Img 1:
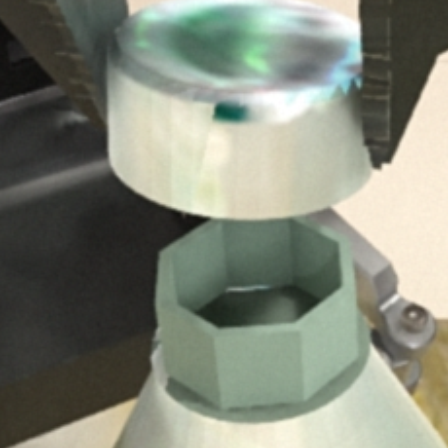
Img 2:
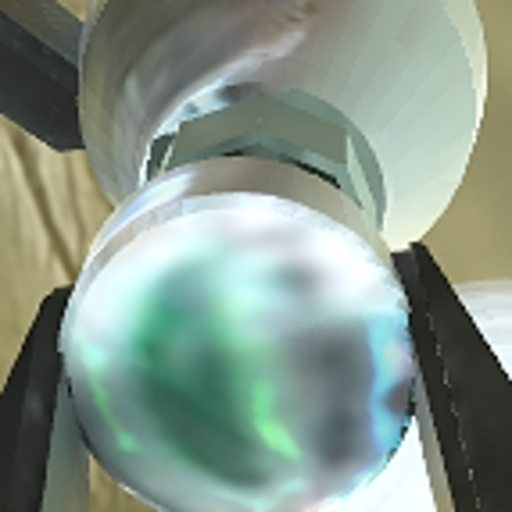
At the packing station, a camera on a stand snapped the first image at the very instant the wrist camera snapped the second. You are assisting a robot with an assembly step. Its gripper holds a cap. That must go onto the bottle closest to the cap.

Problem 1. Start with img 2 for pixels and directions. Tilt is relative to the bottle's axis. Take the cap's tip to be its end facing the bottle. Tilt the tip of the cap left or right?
Right
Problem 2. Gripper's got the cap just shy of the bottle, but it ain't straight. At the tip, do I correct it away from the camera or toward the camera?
Toward
